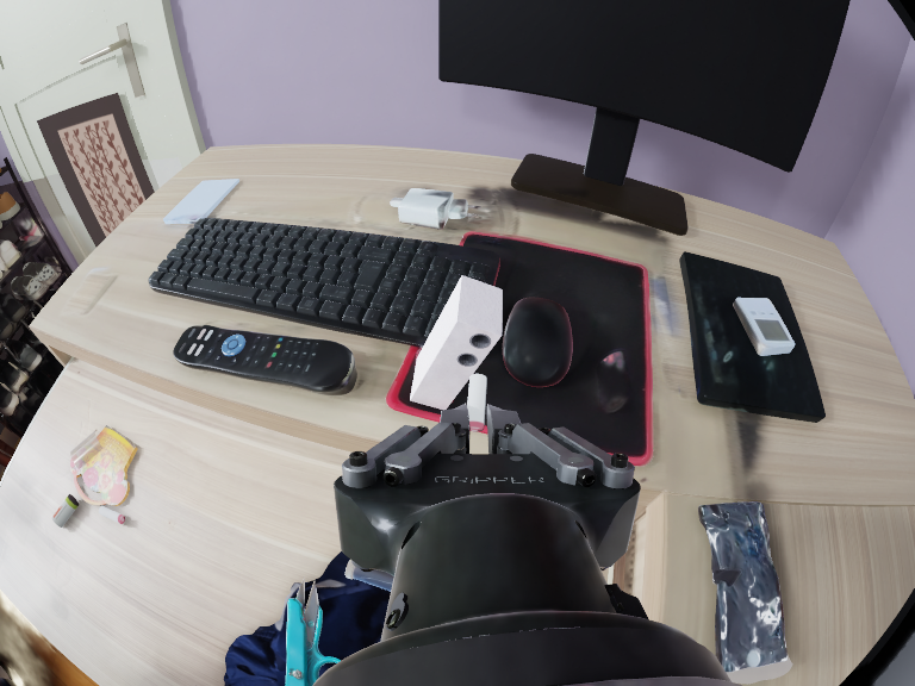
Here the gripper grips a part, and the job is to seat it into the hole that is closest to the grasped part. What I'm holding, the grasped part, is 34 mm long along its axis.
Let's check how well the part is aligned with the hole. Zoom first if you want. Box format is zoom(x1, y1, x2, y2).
zoom(400, 300, 550, 450)
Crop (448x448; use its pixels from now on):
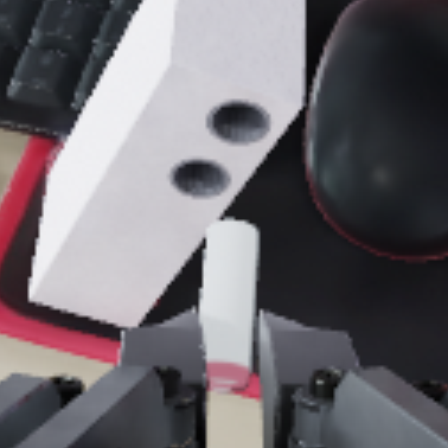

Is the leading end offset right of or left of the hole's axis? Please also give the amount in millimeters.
0 mm
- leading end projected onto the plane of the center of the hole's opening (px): (239, 123)
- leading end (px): (233, 227)
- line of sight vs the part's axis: 61°
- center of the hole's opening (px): (238, 122)
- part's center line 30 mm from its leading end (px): (222, 372)
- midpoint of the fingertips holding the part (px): (224, 317)
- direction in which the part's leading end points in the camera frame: [0.09, -0.83, 0.55]

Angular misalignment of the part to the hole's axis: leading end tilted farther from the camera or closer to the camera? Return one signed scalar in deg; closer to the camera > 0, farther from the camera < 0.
6

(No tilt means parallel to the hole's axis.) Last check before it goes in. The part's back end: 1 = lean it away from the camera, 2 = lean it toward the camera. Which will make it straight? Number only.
2

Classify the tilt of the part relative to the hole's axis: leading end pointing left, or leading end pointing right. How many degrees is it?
right, 1°
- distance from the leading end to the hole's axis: 0 mm
